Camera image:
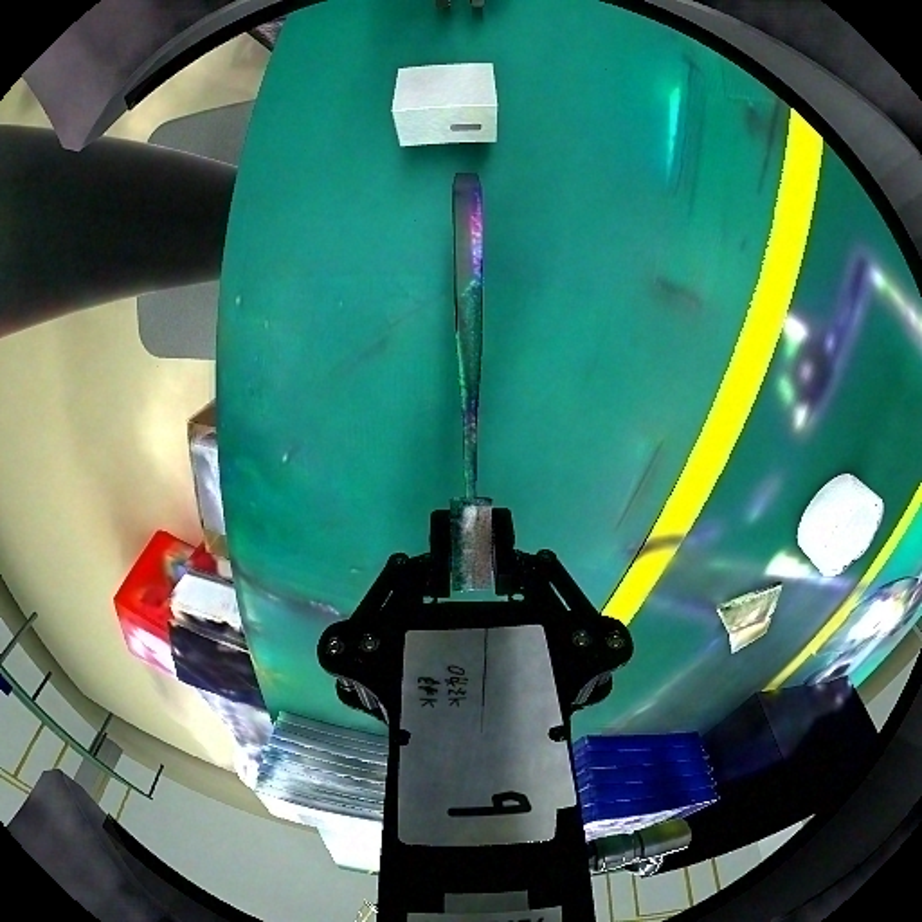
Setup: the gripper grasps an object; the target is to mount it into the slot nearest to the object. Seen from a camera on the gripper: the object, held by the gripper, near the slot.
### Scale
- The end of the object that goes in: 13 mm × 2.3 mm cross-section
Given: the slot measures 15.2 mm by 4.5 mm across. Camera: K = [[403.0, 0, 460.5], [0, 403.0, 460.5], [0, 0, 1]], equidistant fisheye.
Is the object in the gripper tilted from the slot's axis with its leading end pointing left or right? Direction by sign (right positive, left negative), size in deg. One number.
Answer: 0
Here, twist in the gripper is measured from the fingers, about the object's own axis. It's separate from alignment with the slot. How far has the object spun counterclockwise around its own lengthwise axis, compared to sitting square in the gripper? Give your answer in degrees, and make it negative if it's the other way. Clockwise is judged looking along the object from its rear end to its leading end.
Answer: -6
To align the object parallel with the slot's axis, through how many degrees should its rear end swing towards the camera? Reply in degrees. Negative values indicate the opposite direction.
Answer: 10
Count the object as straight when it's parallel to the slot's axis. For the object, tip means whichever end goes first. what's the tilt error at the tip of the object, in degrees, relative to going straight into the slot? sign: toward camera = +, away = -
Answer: +10°
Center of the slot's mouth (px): (465, 127)
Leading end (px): (466, 173)
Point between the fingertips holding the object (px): (471, 528)
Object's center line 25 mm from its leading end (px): (467, 220)
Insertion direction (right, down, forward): [-0.01, -1.00, 0.06]
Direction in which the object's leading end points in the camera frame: [-0.01, -0.99, -0.12]
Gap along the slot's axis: 35.2 mm
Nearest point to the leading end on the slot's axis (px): (467, 173)
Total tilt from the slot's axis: 10°
